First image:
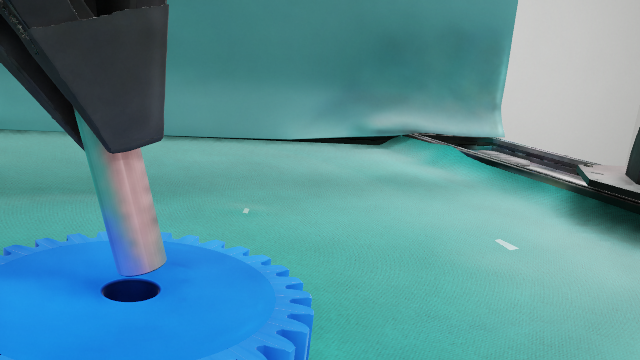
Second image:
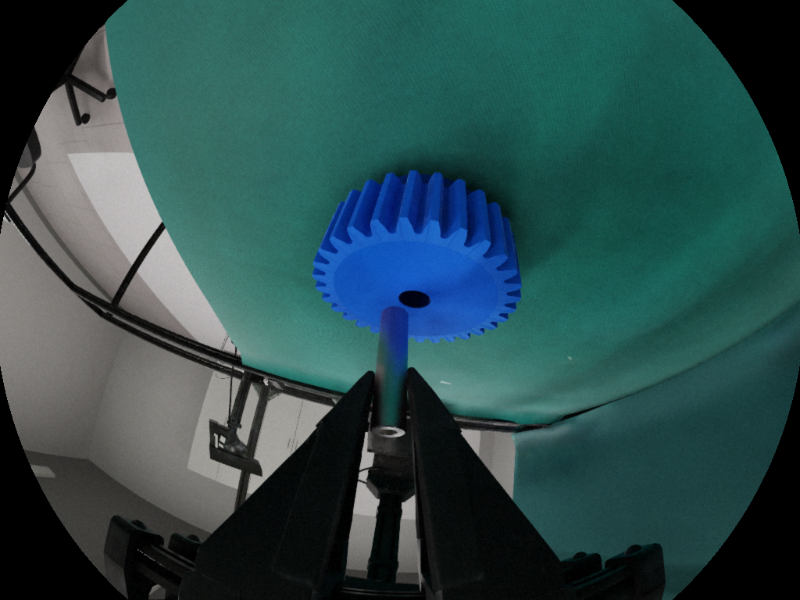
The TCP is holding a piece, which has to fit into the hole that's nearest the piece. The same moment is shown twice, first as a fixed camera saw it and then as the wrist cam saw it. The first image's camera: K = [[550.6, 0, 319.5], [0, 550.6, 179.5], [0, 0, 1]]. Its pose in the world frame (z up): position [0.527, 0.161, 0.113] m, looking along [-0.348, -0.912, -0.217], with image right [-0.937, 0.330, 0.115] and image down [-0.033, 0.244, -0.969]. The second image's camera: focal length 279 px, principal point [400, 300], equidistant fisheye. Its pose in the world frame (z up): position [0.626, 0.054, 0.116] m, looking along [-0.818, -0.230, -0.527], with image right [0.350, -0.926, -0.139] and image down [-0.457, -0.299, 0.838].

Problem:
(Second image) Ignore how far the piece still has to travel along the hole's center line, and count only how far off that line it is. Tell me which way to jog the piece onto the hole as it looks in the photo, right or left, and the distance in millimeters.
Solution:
Right, 8 millimeters
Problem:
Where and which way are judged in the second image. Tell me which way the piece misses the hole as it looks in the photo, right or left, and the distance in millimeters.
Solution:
Left, 8 millimeters
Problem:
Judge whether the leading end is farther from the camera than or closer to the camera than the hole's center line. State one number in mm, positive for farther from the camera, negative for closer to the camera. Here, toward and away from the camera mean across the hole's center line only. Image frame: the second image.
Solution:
0
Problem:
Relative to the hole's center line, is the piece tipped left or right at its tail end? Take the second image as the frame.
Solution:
Right
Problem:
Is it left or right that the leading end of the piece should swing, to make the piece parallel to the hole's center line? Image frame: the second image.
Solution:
Right
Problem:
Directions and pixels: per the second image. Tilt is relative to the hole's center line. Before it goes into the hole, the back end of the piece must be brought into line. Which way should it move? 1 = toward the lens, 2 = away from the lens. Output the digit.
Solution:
2
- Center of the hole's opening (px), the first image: [131, 289]
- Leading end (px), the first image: [142, 266]
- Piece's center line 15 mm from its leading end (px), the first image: [128, 210]
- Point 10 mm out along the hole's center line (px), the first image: [132, 254]
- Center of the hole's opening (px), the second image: [414, 299]
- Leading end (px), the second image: [394, 315]
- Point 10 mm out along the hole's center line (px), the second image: [411, 318]
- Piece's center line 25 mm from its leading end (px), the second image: [391, 362]
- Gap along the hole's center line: 10 mm
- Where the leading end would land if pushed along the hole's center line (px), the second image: [397, 297]
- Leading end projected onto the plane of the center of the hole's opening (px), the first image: [140, 301]
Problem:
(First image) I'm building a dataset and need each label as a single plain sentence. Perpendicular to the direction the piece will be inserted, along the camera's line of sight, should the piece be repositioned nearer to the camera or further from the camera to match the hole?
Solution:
It should be repositioned further from the camera.
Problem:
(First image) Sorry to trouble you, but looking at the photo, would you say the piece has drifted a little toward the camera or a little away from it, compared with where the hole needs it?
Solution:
toward
